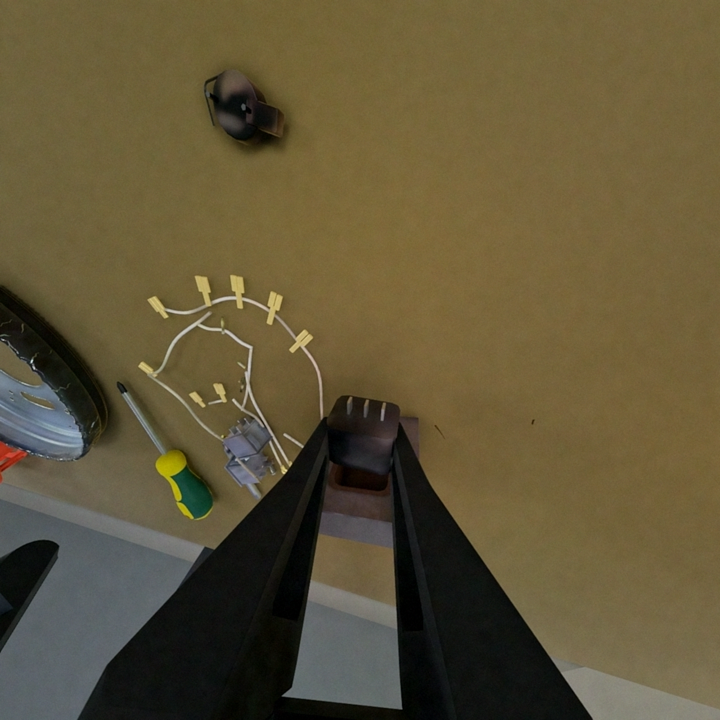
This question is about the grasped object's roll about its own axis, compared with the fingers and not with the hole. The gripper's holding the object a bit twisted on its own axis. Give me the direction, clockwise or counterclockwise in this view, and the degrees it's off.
Clockwise, 11°
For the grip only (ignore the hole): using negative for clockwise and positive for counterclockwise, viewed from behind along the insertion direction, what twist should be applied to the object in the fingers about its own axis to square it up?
11°
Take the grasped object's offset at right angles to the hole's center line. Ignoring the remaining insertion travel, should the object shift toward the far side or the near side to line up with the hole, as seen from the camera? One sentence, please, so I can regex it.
It should shift toward the far side.
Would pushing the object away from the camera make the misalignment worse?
No
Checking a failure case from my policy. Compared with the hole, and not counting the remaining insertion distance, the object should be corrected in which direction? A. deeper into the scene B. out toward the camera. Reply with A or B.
A
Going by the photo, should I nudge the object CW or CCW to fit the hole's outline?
Nudge it 3° CCW.
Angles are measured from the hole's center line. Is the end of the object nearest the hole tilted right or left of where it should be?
left
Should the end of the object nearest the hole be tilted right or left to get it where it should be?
right
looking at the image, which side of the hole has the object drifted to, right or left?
right
